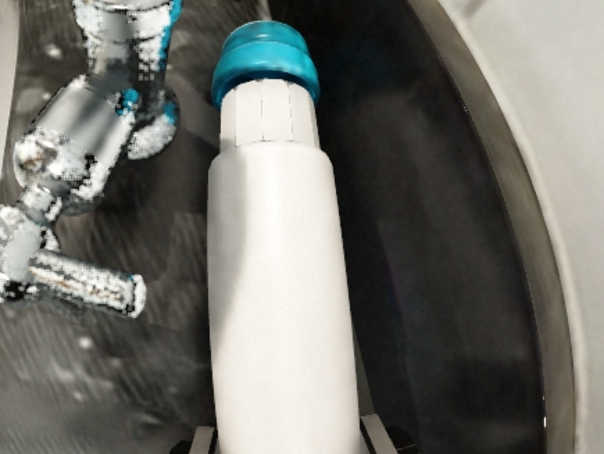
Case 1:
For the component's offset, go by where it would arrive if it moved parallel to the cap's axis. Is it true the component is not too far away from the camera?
No
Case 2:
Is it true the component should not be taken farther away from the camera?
Yes
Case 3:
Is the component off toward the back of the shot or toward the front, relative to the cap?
Toward the back
